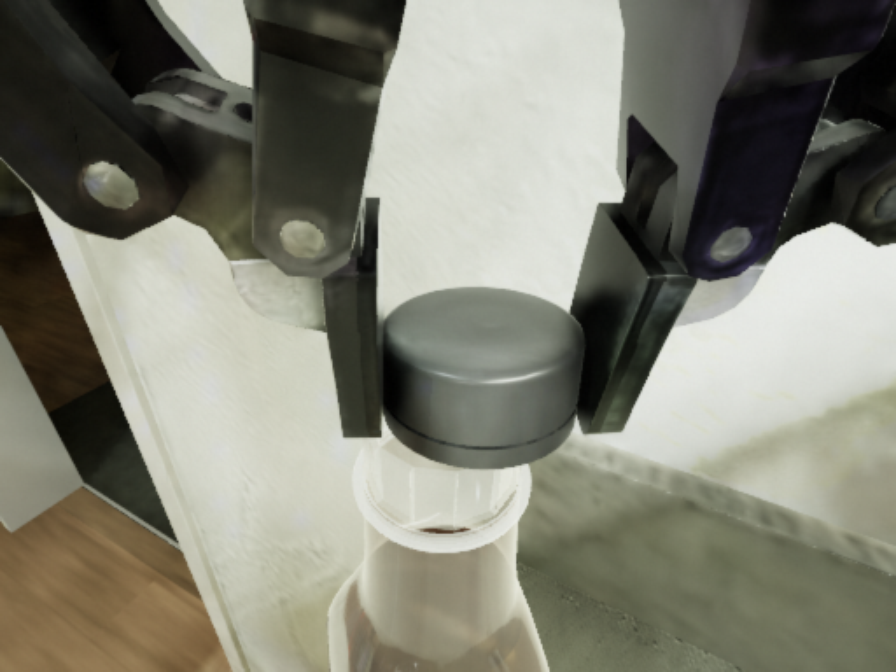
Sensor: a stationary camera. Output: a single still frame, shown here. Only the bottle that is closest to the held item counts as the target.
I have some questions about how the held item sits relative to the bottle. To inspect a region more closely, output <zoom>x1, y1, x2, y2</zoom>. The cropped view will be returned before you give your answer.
<zoom>280, 200, 680, 600</zoom>
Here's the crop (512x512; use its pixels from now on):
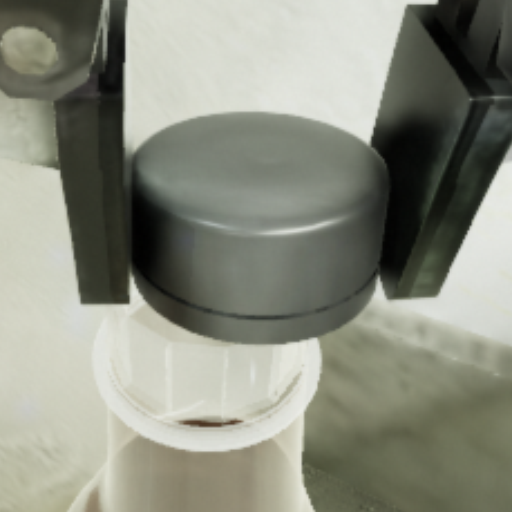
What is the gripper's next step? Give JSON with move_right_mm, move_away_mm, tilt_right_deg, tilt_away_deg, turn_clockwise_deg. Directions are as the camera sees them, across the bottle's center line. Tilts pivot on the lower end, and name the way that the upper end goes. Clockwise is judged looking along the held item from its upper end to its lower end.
{"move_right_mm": -6.8, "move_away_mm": 0.2, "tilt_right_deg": 0, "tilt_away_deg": -5, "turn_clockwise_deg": 0}
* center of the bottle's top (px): x=209, y=274
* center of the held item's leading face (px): x=253, y=261
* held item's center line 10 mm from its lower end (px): x=257, y=205
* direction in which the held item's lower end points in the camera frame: [-0.03, 0.90, 0.44]
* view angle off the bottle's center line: 49°
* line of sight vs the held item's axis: 56°
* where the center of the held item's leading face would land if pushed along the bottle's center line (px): x=252, y=277
